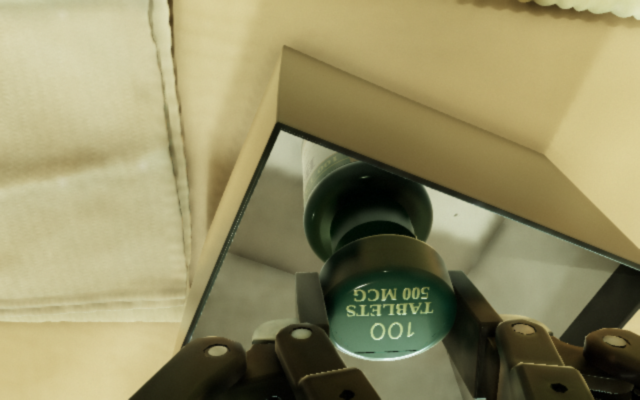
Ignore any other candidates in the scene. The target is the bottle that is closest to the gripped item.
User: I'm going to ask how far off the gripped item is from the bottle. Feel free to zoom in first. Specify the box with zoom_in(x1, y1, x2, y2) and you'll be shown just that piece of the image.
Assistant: zoom_in(250, 110, 520, 380)
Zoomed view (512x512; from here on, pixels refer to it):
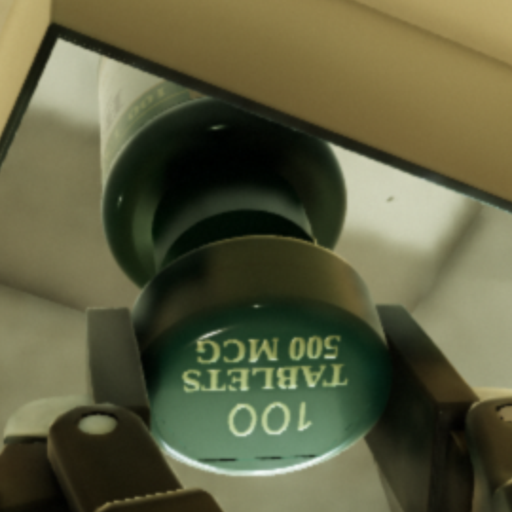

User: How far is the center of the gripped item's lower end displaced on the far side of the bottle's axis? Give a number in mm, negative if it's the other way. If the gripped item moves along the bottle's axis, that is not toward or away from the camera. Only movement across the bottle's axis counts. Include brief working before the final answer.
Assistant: Leading end at [250, 325], bottle at [240, 281]
Gap along the axis ≈ 23.4 mm
Pushed straight on, it lands at [232, 246]
Its miss has a component of 35.6 px toward the camera
Scale that way ≈ 4.56 px/mm
Offset = 35.6 / 4.56 = 7.8 mm
Answer: -7.8

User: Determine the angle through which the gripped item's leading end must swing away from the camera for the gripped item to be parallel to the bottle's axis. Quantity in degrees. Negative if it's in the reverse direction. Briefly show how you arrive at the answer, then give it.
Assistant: If it were straight, the gripped item would be seen about 38° from end-on
It's seen about 47° from end-on
Its back end leans 47 - 38 = 9° away from the camera, so its leading end points toward the camera
Answer: 9
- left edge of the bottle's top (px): [158, 299]
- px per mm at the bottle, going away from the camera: 4.5
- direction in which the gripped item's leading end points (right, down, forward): [-0.02, -0.61, 0.79]
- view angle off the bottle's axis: 35°
